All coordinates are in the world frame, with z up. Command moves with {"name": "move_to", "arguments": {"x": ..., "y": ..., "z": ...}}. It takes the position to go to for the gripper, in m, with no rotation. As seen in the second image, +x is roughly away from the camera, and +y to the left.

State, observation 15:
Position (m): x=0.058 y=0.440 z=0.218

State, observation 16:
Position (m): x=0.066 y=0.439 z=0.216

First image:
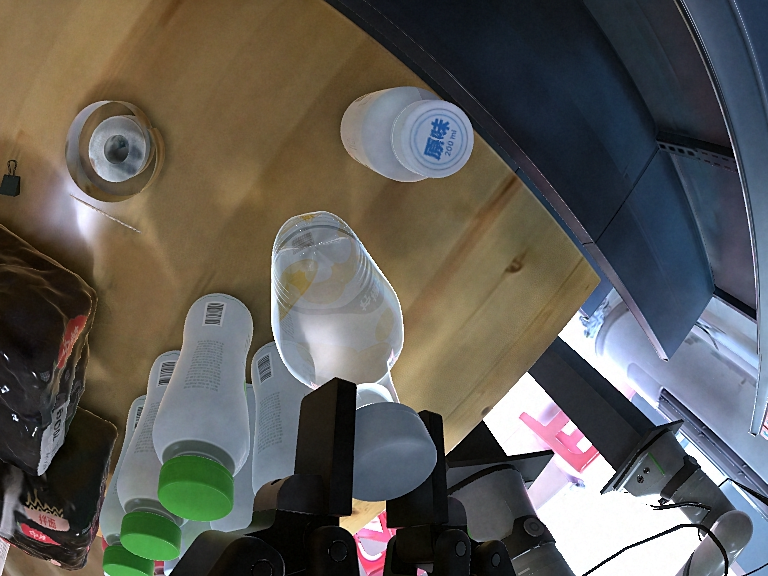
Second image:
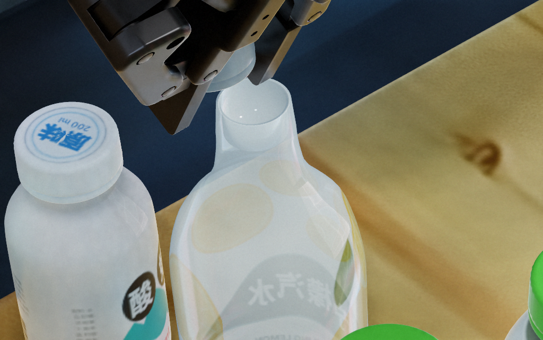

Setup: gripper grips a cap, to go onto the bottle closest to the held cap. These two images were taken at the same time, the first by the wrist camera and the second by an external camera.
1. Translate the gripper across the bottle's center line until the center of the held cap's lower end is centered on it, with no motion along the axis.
{"name": "move_to", "arguments": {"x": 0.064, "y": 0.426, "z": 0.216}}
